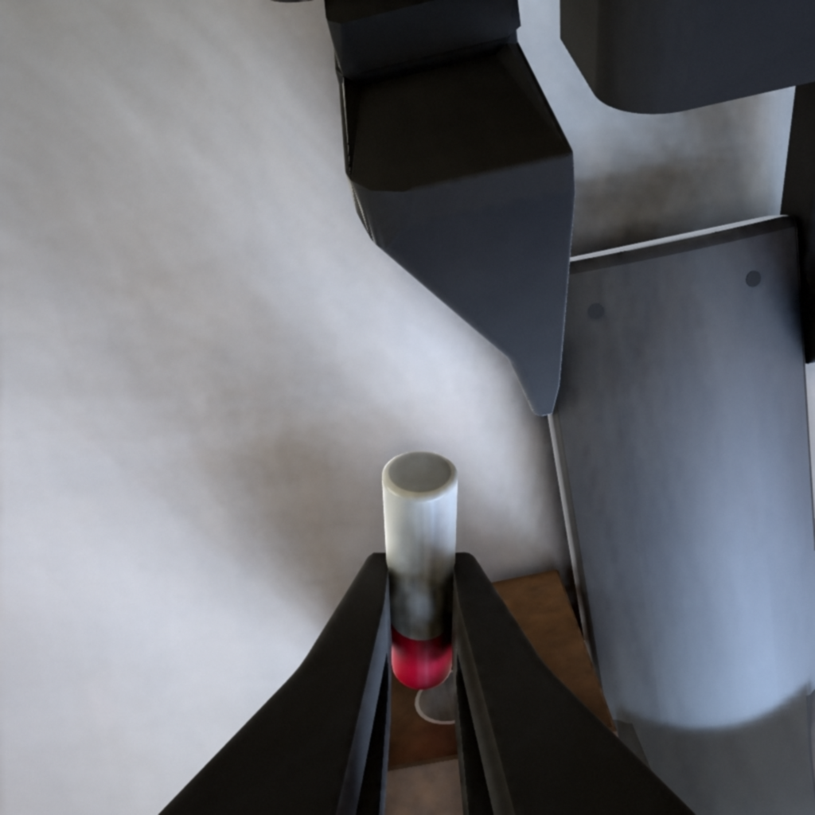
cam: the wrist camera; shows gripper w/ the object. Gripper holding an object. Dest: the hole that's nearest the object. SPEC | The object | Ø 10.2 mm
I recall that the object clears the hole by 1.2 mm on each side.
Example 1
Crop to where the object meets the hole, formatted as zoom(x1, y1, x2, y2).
zoom(280, 445, 650, 815)
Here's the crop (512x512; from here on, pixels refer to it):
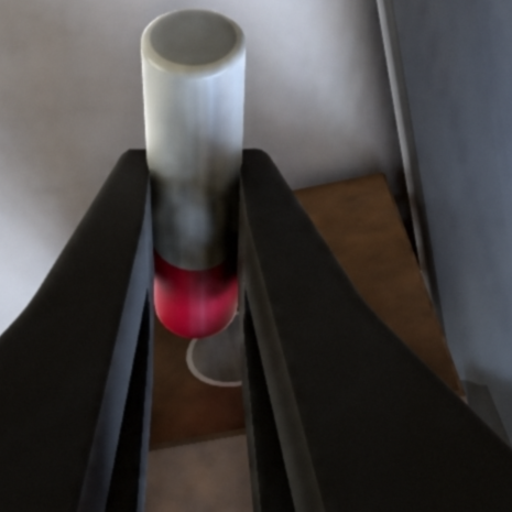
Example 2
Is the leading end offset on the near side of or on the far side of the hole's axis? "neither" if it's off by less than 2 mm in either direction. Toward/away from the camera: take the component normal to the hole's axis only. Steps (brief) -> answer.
Leading end at (196, 308), hole at (240, 345)
Gap along the axis ≈ 6.5 mm
Pushed straight in, it lands at (208, 352)
Its miss has a component of 3.3 px to the far side
Scale that way ≈ 5.13 px/mm
Offset = 3.3 / 5.13 = 0.6 mm
Answer: neither
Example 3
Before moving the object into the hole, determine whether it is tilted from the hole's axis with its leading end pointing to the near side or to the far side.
Far side
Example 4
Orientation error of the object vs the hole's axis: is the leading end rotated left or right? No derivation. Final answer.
Left
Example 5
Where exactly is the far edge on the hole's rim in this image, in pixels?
(231, 316)
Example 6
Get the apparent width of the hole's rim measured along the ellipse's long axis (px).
101 px
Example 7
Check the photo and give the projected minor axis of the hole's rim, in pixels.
65 px
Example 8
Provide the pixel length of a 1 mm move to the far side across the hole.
5.1
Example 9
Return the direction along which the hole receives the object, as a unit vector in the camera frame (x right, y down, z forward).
[0.24, 0.94, 0.23]
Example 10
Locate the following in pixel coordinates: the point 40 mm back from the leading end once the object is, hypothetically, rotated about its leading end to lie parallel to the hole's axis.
(113, 12)
